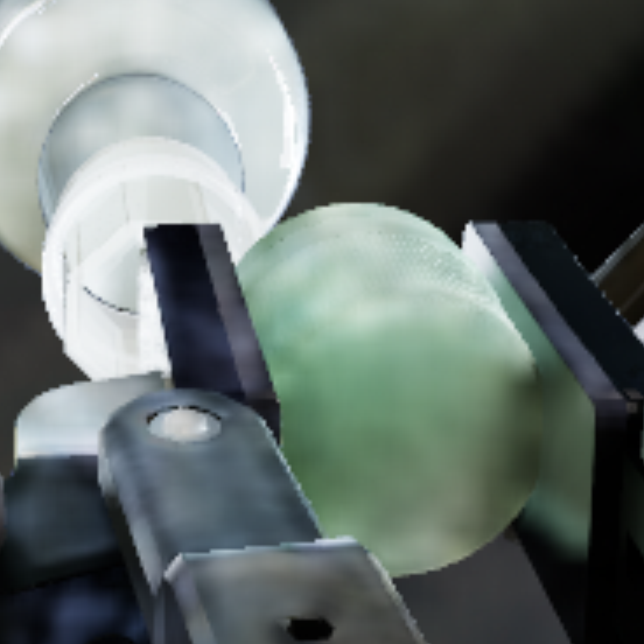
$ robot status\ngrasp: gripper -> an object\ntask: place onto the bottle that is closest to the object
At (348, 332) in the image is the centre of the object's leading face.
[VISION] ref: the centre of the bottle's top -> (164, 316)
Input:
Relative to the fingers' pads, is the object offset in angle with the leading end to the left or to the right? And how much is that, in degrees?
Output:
left, 1°
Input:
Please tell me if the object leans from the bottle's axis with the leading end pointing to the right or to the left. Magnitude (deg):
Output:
left, 1°
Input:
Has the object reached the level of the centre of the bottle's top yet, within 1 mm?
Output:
no
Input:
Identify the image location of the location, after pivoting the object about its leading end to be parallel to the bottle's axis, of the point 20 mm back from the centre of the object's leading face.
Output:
(391, 433)
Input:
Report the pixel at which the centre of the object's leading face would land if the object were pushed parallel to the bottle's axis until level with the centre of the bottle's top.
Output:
(323, 272)
